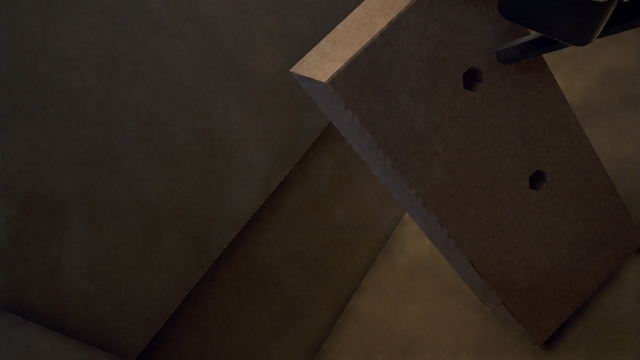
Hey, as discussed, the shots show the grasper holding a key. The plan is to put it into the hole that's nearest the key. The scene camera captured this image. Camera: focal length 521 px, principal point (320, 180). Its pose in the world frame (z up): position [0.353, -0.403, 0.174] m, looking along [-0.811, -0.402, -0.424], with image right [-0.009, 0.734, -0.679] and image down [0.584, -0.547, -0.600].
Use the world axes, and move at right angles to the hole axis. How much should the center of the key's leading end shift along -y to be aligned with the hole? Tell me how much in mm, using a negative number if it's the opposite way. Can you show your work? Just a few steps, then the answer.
Move toward the bottom of the picture ≈ 7.2 mm, along [0.36, -0.72, -0.60]
Move to the far side ≈ -6.1 mm, along [-0.27, 0.53, -0.80]
y: 7.2 × -0.72 + -6.1 × 0.53 = -8.4 mm
Final answer: 8.4
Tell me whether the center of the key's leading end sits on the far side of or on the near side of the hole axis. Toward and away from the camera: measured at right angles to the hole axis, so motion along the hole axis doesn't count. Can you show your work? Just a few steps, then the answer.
Leading end at (503, 54), hole at (472, 79)
Gap along the axis ≈ 2.5 mm
Pushed straight in, it lands at (497, 54)
Its miss has a component of 19.0 px to the far side
Scale that way ≈ 3.12 px/mm
Offset = 19.0 / 3.12 = 6.1 mm
Final answer: far side
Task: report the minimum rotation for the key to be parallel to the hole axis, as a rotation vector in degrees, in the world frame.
[-6, 11, -7]
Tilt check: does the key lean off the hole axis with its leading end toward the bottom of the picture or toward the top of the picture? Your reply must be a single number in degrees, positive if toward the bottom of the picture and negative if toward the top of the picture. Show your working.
Leading end at (503, 54)
30 mm back along its center line: (588, 28)
If it were straight, that would be at (593, 63)
The difference has a component of 34.3 px toward the top of the picture
At about 5.02 px/mm, that's 34.3 / 5.02 = 6.8 mm
Its back end leans asin(6.8 / 30) = 13° that way, so its leading end points toward the bottom of the picture
Final answer: 13
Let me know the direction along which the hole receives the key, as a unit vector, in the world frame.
[-0.89, -0.45, 0.00]
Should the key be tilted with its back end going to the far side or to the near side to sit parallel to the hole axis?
far side
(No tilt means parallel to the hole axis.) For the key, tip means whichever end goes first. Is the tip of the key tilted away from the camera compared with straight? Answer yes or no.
yes
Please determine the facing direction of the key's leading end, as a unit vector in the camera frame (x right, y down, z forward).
[-0.25, -0.05, 0.97]
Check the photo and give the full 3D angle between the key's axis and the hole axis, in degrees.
14°
